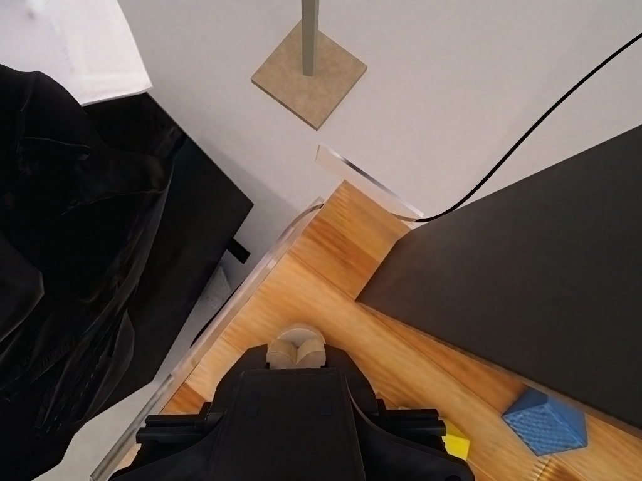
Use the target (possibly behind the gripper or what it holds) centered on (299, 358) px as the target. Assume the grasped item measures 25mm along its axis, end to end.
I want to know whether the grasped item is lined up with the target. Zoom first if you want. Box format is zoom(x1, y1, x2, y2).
zoom(230, 320, 360, 450)
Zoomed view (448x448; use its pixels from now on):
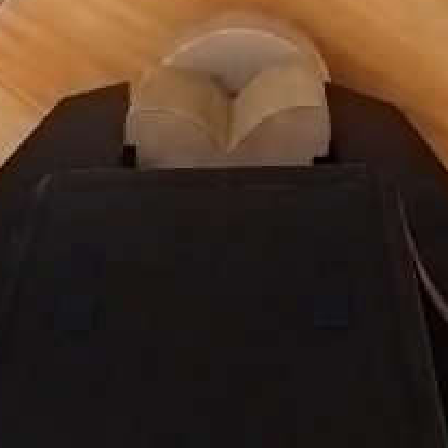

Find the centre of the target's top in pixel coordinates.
(238, 132)

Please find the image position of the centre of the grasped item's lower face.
(233, 151)

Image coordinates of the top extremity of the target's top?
(238, 27)

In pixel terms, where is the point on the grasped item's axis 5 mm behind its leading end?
(232, 162)

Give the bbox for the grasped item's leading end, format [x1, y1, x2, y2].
[143, 59, 323, 245]

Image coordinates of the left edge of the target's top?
(134, 133)

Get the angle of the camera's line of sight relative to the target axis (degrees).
11.1°

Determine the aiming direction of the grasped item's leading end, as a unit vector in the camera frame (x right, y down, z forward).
[-0.04, 0.06, 1.00]

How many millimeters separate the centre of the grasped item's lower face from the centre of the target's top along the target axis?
Unclear when looking along the axis: about 0 to 10 mm. A look from the side would settle it.

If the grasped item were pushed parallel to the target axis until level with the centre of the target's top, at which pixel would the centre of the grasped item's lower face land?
(234, 146)

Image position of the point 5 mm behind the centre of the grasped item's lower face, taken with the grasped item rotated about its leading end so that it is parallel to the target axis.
(232, 159)

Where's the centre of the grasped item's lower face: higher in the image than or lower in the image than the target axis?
Lower
